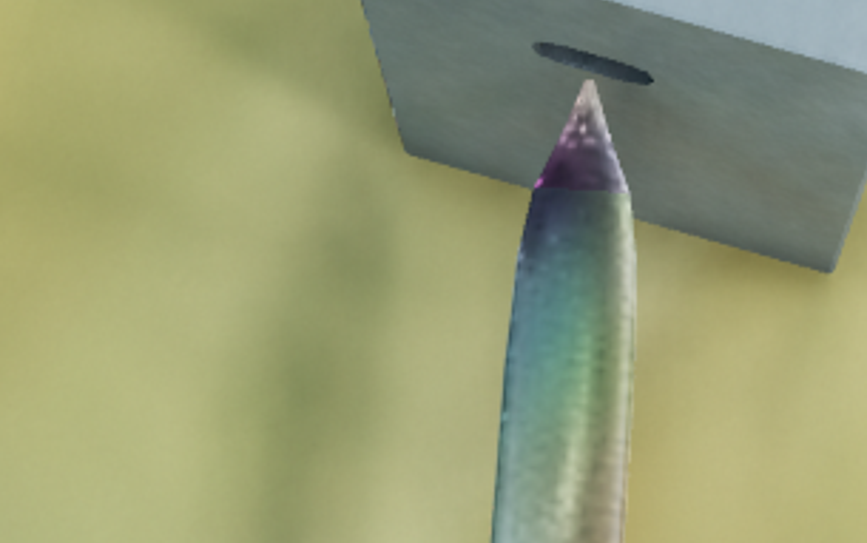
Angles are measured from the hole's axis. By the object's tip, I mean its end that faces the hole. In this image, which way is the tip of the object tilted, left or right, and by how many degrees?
Left, 12.9 degrees
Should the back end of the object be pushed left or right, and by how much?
Left, 12.9°
